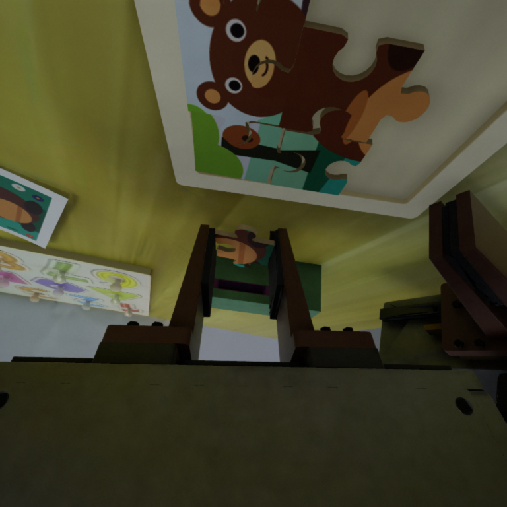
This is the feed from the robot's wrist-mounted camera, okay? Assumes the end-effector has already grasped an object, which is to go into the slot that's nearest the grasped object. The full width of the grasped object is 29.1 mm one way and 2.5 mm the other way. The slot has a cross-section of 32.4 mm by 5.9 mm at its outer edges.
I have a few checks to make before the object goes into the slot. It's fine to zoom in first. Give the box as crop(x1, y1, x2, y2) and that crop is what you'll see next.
crop(180, 210, 300, 330)
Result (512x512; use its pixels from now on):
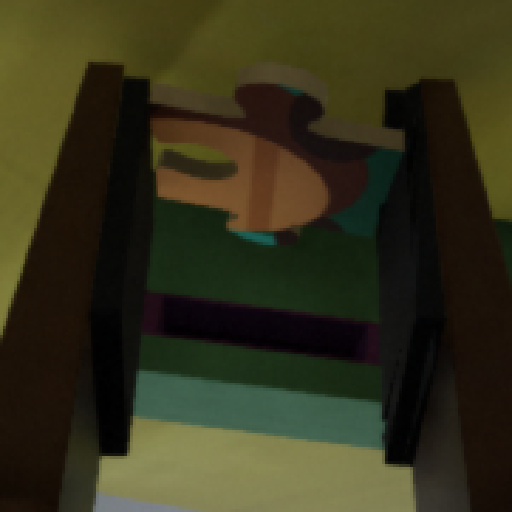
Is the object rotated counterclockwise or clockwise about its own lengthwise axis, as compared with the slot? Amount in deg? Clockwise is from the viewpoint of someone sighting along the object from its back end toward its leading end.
Clockwise, 4 deg
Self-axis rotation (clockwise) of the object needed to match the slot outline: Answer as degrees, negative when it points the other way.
-4
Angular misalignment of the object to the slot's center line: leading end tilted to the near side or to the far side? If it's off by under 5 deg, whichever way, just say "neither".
neither
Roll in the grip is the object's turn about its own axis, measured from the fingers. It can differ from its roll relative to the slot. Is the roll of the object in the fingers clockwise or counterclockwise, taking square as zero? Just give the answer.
Clockwise
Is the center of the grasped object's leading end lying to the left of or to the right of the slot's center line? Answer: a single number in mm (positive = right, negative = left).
-2.8
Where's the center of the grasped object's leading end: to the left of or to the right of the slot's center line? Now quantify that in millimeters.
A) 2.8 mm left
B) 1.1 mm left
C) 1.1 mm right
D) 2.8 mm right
A
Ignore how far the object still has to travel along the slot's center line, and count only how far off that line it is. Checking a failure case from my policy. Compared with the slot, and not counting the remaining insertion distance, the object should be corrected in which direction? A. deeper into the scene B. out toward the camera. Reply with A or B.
B
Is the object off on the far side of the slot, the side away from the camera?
Yes
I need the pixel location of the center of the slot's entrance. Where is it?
(263,328)
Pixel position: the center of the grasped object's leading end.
(263,235)
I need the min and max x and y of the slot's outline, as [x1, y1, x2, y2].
[156, 296, 368, 360]
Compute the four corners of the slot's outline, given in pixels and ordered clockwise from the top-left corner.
(162,296), (368,324), (365,360), (156,331)
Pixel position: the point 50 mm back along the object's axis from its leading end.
(283,74)
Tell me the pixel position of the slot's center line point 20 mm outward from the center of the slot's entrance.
(272,287)
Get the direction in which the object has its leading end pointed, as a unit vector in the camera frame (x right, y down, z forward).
[-0.08, 0.38, 0.92]
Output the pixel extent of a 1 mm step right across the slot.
6.5
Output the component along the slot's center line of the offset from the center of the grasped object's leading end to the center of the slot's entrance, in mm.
20.7 mm
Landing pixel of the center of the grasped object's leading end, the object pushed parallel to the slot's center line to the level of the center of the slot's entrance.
(254,281)
